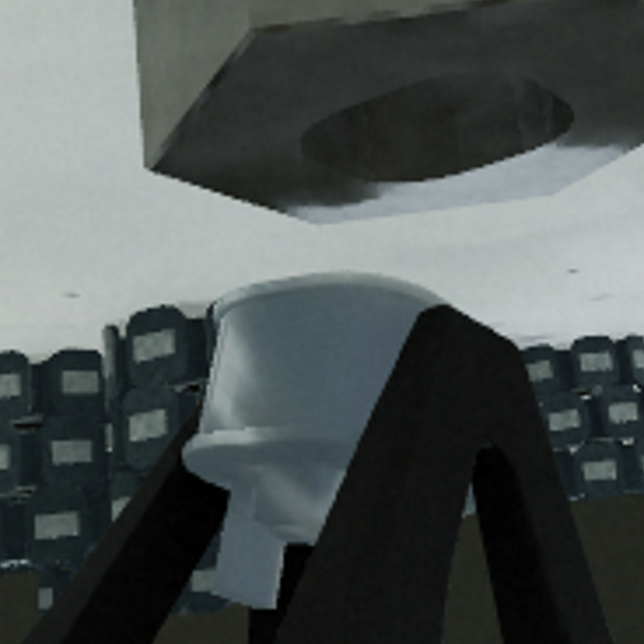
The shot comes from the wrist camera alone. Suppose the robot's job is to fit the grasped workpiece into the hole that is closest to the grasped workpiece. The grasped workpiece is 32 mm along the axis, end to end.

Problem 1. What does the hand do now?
Swing the grasped workpiece's back end 13° right and 13° away from the camera, pivoting on its leading end. Move the grasped workpiece 1.4 cm right and 0.1 cm away from the camera. Then push it straight in.
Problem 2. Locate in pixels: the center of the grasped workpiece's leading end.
[354, 331]
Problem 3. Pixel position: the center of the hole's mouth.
[438, 134]
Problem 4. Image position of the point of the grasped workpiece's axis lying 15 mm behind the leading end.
[337, 449]
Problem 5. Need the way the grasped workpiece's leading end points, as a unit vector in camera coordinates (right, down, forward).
[0.12, -0.87, 0.47]
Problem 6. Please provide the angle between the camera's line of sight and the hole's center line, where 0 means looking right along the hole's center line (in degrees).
69
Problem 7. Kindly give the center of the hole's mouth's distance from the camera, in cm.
13.7 cm
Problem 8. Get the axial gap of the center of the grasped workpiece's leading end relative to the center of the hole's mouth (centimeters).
2.5
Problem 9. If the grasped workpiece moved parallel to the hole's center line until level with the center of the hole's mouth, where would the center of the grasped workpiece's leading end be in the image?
[332, 145]
